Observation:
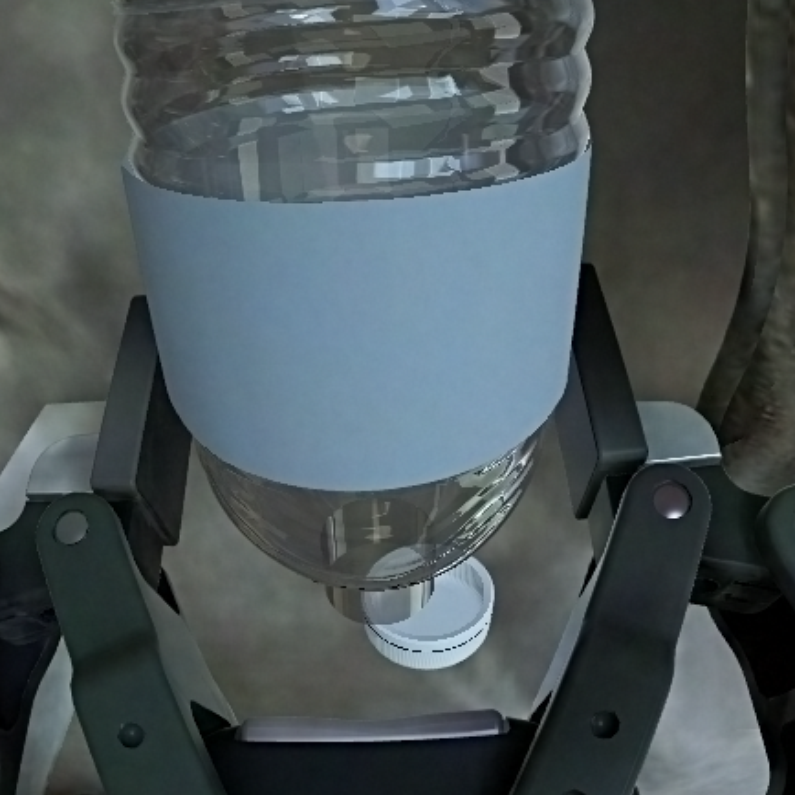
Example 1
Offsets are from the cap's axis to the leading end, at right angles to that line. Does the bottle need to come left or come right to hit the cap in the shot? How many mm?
Right, 10.1 mm
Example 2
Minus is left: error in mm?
-10.1 mm
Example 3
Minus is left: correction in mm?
10.1 mm
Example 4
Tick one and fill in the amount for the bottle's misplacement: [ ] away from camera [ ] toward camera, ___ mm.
Away from camera, 1.4 mm
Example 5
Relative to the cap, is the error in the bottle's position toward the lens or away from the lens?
Away from the lens
